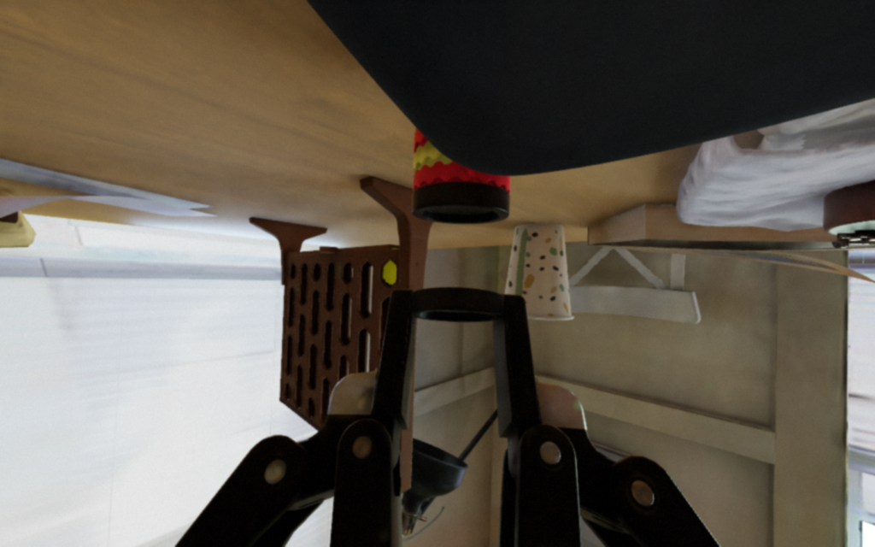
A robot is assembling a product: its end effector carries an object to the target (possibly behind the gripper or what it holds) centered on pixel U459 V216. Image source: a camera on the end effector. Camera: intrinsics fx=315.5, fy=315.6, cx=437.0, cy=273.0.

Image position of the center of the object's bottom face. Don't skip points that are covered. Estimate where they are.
(456, 297)
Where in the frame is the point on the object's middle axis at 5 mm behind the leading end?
(456, 312)
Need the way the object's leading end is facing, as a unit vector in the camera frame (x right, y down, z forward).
[0.04, -0.97, 0.25]
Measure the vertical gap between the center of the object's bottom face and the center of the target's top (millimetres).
27
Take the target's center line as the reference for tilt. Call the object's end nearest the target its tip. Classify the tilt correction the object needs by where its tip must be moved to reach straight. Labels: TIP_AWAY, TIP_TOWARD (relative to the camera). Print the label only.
TIP_TOWARD
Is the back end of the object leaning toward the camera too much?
Yes
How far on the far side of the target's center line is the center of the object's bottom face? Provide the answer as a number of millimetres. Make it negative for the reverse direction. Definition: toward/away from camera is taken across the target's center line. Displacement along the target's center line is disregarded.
-2
